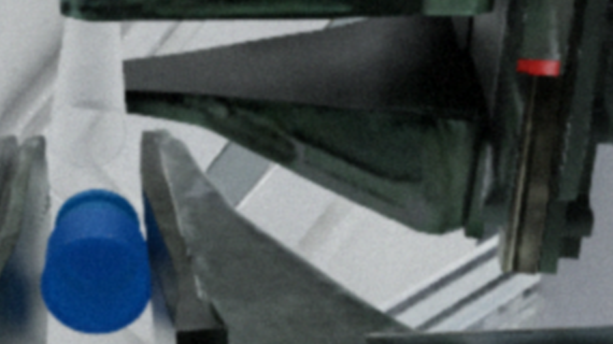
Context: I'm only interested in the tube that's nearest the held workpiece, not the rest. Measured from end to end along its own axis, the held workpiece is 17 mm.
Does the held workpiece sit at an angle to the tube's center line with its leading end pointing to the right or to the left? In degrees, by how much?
0°
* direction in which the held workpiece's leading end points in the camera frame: [0.01, -0.39, 0.92]
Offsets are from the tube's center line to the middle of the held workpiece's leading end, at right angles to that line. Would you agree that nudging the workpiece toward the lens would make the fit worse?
No
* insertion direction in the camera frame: [0.01, -0.36, 0.93]
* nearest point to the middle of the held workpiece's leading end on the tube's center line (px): [85, 208]
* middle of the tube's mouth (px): [88, 132]
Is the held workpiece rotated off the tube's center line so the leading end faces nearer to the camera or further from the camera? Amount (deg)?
nearer, 2°
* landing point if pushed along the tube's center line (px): [98, 145]
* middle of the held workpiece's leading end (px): [97, 222]
